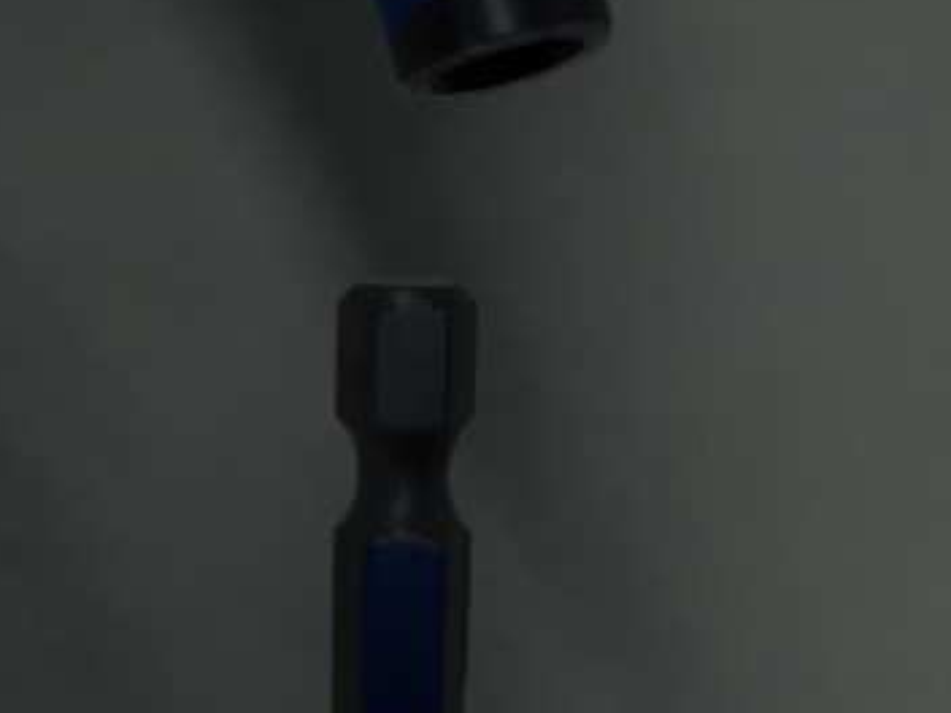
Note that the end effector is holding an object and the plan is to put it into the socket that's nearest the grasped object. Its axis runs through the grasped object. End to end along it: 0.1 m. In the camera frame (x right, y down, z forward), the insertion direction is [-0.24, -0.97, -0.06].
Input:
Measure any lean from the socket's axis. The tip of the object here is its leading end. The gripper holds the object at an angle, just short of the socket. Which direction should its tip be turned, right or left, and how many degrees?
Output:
Left, 16 degrees

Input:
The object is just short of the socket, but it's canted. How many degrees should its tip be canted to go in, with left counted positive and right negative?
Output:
+16°

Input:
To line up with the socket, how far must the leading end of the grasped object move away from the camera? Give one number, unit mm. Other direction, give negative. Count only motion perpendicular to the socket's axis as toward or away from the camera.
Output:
-6.5

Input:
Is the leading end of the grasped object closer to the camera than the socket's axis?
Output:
no

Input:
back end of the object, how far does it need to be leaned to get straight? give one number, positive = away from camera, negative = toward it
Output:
-11°

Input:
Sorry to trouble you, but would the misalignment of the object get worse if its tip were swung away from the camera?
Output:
No

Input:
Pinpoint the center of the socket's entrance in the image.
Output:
(506,66)

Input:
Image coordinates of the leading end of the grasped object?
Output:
(407,281)

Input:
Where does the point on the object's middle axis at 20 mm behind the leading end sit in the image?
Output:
(398,664)

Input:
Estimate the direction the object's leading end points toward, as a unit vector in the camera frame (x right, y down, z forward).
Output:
[0.01, -0.96, -0.27]

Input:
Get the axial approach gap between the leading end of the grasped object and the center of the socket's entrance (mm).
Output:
7.6 mm

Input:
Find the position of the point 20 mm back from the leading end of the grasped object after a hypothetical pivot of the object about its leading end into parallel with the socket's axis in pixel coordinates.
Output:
(501,667)

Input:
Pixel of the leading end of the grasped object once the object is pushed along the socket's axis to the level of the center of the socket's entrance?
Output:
(371,131)

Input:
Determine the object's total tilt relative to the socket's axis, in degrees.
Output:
19°
